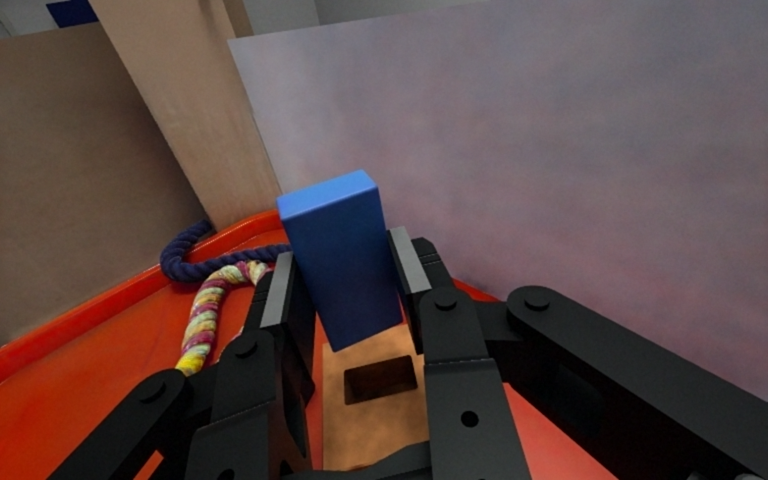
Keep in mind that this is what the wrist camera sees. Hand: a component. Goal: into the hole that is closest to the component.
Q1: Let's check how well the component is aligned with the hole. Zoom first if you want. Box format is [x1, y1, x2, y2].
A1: [160, 70, 530, 440]
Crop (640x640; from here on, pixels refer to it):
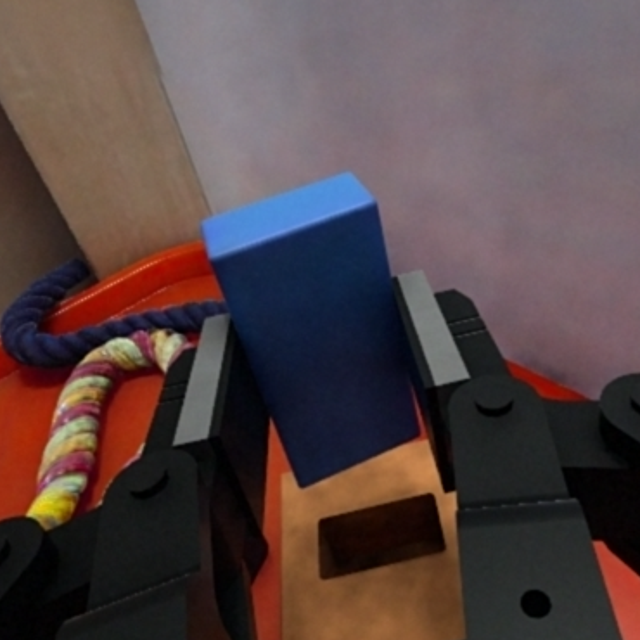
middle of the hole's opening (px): (379, 534)
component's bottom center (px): (352, 441)
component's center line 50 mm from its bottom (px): (296, 261)
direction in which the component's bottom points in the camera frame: [0.17, 0.80, 0.57]
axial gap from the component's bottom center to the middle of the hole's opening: 29.2 mm
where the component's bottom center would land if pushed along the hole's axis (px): (376, 515)
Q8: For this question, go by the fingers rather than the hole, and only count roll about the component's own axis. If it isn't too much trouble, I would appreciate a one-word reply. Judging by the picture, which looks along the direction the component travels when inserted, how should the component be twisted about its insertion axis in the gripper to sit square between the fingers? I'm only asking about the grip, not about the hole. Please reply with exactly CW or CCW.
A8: CW
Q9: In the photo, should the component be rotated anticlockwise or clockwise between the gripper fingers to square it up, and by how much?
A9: It should be rotated 13° clockwise between the fingers.
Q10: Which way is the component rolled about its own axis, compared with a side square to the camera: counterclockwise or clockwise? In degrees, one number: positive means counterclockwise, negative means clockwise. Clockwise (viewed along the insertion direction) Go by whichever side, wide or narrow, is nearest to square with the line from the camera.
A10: 6
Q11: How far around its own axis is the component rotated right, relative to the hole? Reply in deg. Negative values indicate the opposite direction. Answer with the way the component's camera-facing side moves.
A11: 14
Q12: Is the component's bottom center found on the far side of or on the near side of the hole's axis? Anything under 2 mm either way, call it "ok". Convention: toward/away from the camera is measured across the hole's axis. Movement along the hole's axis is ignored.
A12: far side
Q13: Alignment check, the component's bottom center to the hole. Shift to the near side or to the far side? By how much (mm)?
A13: near side, 5.6 mm
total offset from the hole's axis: 5.6 mm
